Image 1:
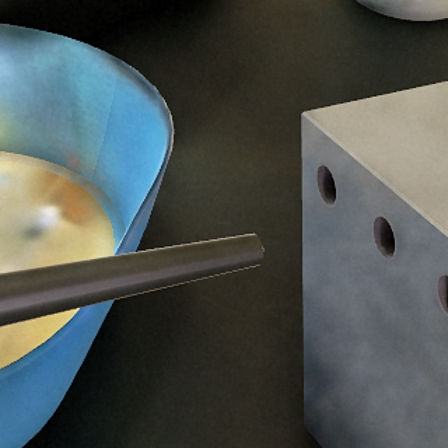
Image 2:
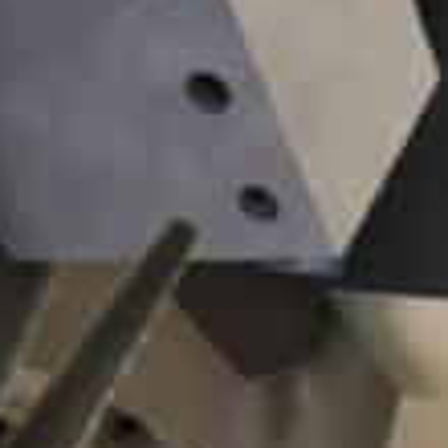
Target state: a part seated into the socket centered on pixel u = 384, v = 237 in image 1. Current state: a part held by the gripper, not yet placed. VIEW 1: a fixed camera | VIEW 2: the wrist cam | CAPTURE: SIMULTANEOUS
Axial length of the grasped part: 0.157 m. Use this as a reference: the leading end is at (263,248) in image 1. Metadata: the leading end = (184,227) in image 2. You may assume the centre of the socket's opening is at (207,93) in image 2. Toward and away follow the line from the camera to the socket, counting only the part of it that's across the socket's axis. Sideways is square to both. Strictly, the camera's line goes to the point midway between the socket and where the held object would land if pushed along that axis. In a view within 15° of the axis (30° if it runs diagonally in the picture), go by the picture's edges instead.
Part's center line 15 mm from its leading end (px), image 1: (148,270)
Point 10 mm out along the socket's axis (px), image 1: (320,255)
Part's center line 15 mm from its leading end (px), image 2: (118,329)
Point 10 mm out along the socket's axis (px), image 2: (166,140)
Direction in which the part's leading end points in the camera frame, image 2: [0.35, -0.51, 0.79]
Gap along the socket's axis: 20.4 mm
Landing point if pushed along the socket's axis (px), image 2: (267,118)
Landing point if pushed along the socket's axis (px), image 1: (402,210)
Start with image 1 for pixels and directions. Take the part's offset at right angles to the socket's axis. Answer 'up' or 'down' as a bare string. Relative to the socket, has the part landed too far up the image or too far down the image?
up
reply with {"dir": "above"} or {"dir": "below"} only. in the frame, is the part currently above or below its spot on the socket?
{"dir": "above"}
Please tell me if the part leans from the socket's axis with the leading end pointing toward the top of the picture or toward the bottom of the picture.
Down
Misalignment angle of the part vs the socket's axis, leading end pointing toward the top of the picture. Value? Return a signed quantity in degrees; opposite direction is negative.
-4
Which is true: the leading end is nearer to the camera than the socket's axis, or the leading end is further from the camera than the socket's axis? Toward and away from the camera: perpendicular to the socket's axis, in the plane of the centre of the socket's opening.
Nearer
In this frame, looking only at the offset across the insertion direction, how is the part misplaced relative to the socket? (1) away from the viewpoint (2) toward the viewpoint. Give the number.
2
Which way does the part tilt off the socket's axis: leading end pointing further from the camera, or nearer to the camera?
Further
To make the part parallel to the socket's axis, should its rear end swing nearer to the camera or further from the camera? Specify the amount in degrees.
3° further
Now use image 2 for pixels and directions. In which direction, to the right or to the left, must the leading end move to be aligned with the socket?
Left
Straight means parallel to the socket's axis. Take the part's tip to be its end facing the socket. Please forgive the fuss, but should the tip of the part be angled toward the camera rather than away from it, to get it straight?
Yes
